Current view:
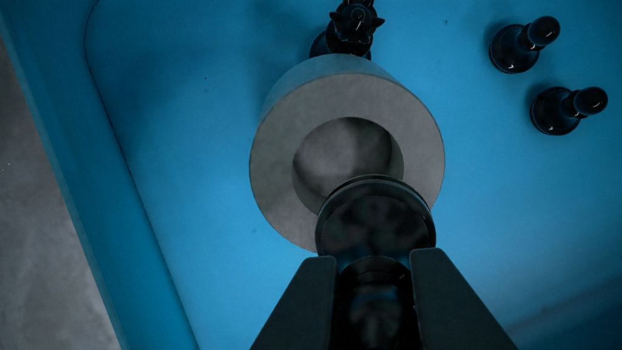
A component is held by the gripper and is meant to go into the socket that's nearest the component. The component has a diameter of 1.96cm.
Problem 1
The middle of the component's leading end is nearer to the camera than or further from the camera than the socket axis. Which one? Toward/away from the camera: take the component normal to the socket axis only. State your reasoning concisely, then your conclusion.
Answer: Leading end at [373, 225], socket at [347, 172]
Gap along the axis ≈ 10.6 mm
Pushed straight in, it lands at [365, 200]
Its miss has a component of 32.2 px further from the camera
Scale that way ≈ 4.82 px/mm
Offset = 32.2 / 4.82 = 6.7 mm
Answer: further
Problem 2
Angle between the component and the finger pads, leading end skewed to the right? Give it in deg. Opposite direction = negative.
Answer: -1
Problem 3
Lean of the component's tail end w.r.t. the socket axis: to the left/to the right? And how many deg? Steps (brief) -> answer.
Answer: Leading end at [373, 225]
30 mm back along its center line: [378, 342]
If it were straight, that would be at [415, 346]
The difference has a component of 34.2 px to the left
At about 8.88 px/mm, that's 34.2 / 8.88 = 3.9 mm
Its tail end leans asin(3.9 / 30) = 7° that way, so its leading end points to the right
Answer: 7 degrees left
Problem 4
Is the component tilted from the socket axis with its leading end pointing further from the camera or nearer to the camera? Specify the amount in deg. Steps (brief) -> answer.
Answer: Leading end at [373, 225]
30 mm back along its center line: [378, 342]
If it were straight, that would be at [415, 346]
The difference has a component of 12.1 px nearer to the camera
At about 7.09 px/mm, that's 12.1 / 7.09 = 1.7 mm
Its tail end leans asin(1.7 / 30) = 3° that way, so its leading end points further from the camera
Answer: 3 degrees further
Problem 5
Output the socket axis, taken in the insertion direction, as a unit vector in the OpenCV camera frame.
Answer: [-0.03, -0.36, 0.93]
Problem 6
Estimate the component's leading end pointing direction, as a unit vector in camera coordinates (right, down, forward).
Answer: [0.11, -0.34, 0.93]
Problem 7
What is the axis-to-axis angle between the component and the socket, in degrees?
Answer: 8
